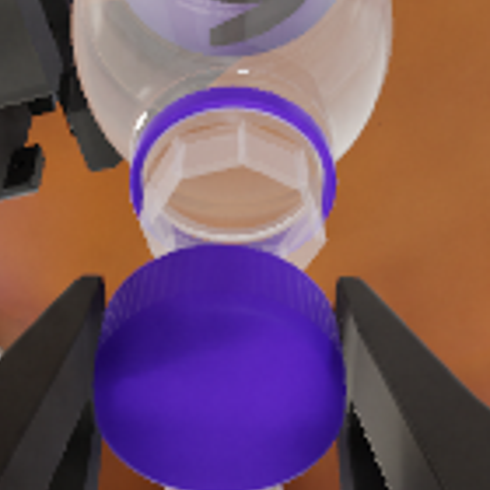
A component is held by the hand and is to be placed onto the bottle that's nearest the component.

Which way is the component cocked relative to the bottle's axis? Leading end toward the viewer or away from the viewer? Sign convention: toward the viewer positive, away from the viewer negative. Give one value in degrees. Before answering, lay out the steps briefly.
If it were straight, the component would be seen about 46° from end-on
It's seen about 41° from end-on
Its back end leans 46 - 41 = 5° toward the viewer, so its leading end points away from the viewer
Final answer: -5
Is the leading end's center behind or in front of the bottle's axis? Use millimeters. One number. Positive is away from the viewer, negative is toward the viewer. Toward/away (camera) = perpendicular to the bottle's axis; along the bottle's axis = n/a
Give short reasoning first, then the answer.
Leading end at (219, 340), bottle at (233, 233)
Gap along the axis ≈ 11.1 mm
Pushed straight on, it lands at (220, 279)
Its miss has a component of 46.4 px away from the viewer
Scale that way ≈ 5.81 px/mm
Offset = 46.4 / 5.81 = 8.0 mm
Final answer: 8.0
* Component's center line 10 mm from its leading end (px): (219, 400)
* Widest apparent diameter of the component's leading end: 237 px
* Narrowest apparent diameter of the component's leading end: 185 px
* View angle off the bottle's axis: 39°
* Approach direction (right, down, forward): [0.03, -0.48, 0.88]
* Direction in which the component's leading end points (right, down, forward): [0.02, -0.42, 0.91]
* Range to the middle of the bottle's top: 12.0 cm
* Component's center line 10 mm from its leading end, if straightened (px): (218, 405)
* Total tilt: 4°
